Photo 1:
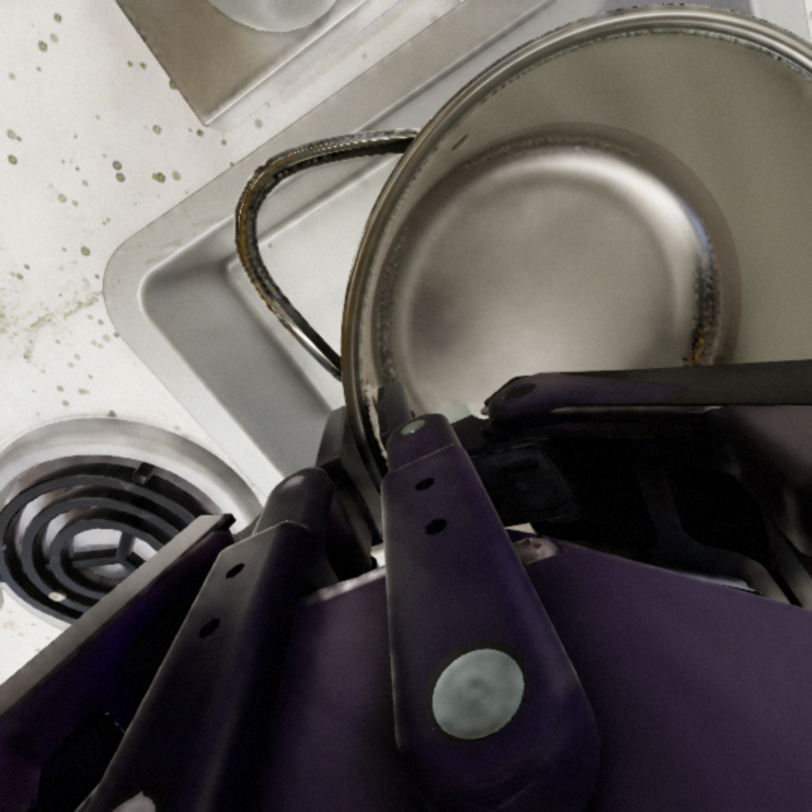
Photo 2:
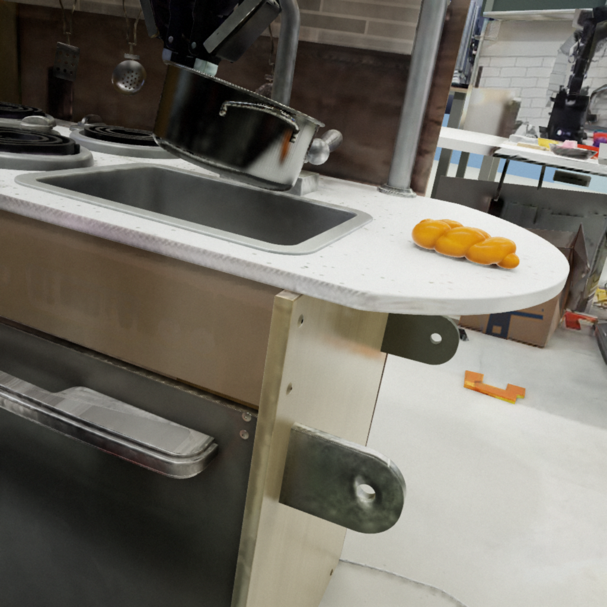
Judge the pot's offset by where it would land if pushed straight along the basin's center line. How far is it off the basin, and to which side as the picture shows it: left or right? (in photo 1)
13.1 mm to the right
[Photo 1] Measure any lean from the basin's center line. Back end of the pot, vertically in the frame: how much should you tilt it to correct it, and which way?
13°, down
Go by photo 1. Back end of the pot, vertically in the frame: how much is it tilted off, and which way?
13°, up
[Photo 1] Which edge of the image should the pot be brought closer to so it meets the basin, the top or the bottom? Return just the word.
bottom
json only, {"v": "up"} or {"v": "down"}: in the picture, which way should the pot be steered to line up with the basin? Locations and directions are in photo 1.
{"v": "down"}
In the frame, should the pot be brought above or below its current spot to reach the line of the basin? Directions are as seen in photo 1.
Below
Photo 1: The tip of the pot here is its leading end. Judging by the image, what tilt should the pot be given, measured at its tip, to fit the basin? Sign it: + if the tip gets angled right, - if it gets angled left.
3°
